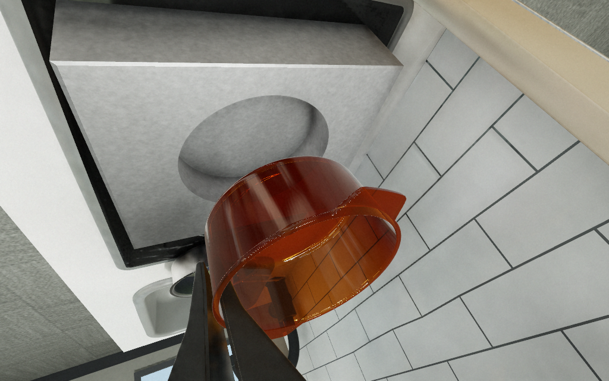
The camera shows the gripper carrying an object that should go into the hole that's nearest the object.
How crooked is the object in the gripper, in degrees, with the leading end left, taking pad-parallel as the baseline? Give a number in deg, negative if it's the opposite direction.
1

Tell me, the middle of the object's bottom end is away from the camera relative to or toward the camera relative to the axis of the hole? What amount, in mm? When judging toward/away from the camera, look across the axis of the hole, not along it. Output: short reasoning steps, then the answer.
Leading end at (285, 216), hole at (259, 159)
Gap along the axis ≈ 37.2 mm
Pushed straight in, it lands at (263, 163)
Its miss has a component of 5.0 px away from the camera
Scale that way ≈ 1.1 px/mm
Offset = 5.0 / 1.1 = 4.5 mm
=> away, 4.5 mm

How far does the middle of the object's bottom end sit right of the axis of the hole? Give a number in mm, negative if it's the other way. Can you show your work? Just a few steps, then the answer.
Leading end at (285, 216), hole at (259, 159)
Gap along the axis ≈ 37.2 mm
Pushed straight in, it lands at (263, 163)
Its miss has a component of 2.4 px right
Scale that way ≈ 1.77 px/mm
Offset = 2.4 / 1.77 = 1.4 mm
=> 1.4

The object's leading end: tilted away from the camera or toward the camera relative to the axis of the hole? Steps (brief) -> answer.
If it were straight, the object would be seen about 63° from end-on
It's seen about 53° from end-on
Its tail end leans 63 - 53 = 10° toward the camera, so its leading end points away from the camera
=> away

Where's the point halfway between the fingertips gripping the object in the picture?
(212, 267)

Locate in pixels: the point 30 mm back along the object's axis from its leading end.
(307, 264)

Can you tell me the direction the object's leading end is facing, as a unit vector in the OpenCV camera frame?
[-0.38, -0.66, 0.65]

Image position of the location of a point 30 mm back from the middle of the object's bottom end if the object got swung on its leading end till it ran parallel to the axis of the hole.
(306, 270)

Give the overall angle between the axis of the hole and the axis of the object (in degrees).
11°
